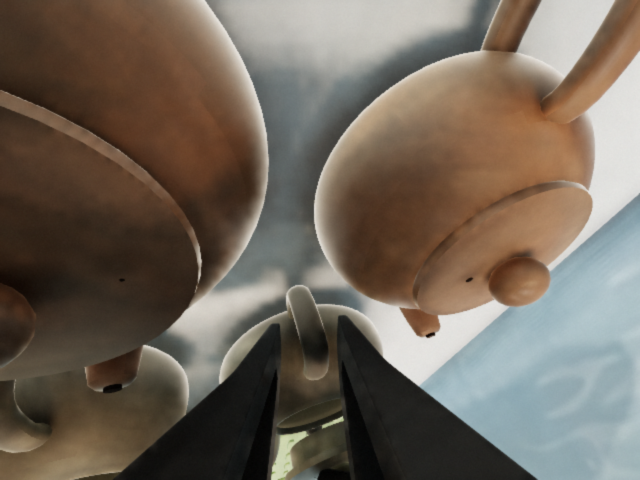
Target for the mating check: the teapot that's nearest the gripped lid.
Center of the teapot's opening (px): (318, 415)
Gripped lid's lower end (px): (329, 435)
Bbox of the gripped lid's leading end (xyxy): [289, 417, 367, 453]
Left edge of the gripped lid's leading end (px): (289, 452)
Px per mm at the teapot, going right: 2.2
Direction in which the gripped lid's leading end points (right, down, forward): [-0.32, -0.68, 0.66]
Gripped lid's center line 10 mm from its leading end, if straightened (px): (336, 462)
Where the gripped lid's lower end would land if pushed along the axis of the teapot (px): (322, 413)

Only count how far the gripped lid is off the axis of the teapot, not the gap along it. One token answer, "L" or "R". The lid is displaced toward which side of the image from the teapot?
R

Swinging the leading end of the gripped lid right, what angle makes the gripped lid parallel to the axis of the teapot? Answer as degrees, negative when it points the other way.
0.8
